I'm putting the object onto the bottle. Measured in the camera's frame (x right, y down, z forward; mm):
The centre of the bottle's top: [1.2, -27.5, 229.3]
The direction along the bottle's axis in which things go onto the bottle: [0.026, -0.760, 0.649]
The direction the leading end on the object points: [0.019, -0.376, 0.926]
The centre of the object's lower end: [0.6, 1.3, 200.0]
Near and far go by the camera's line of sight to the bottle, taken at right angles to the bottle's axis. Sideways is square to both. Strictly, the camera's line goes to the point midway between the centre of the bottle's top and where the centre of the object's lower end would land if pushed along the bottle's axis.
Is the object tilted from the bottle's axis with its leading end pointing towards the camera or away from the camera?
Away
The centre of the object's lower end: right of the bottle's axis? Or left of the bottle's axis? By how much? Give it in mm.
0 mm
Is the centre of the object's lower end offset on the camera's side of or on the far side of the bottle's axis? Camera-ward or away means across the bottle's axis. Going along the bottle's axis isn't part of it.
Camera's side
